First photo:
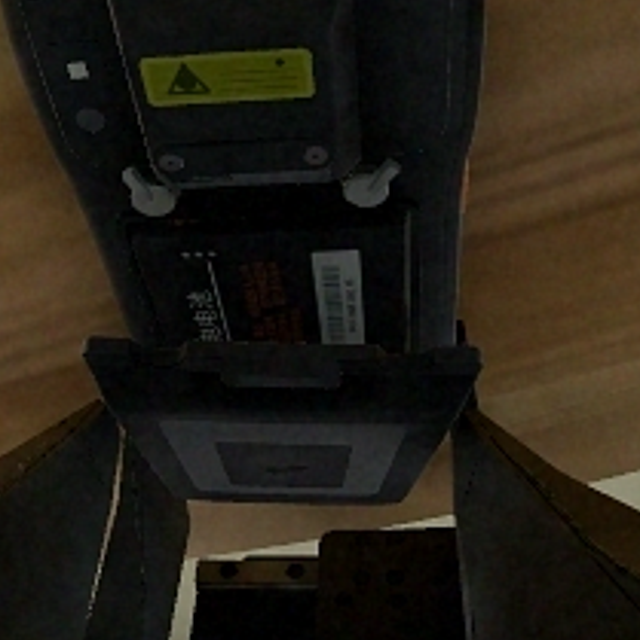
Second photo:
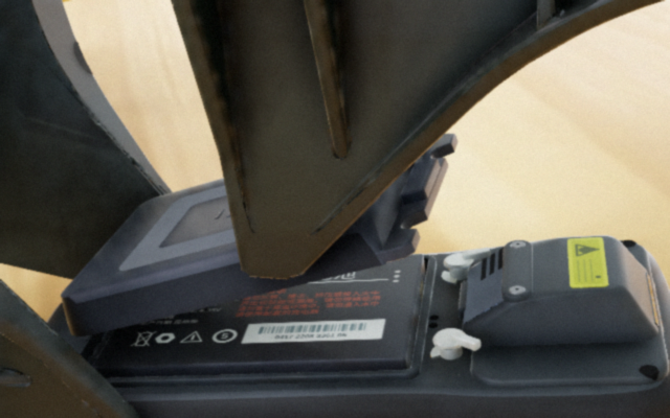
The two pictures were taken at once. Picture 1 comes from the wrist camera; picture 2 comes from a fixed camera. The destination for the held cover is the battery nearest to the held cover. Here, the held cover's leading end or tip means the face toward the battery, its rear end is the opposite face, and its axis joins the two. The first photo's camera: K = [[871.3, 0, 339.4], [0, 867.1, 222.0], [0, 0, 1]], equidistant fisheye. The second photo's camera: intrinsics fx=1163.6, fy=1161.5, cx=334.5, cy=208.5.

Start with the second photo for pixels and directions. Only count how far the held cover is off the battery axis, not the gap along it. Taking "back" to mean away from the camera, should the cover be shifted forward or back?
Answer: back
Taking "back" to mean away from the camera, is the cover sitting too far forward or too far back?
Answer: too far forward
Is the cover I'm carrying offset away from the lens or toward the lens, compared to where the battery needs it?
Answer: It's offset toward the lens.
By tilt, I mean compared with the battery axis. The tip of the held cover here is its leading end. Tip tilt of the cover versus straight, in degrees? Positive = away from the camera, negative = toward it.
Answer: -5°
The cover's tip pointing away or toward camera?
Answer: toward
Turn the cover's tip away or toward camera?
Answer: away
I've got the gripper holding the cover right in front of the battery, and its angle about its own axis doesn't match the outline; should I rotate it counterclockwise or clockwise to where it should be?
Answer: Rotate it 6° counterclockwise.
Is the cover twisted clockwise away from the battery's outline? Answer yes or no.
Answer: Yes
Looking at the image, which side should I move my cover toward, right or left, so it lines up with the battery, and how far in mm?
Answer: Left, 1.7 mm
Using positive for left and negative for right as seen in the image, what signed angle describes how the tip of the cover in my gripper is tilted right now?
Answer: -13°
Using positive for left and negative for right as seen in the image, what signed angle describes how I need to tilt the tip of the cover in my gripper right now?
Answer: 13°
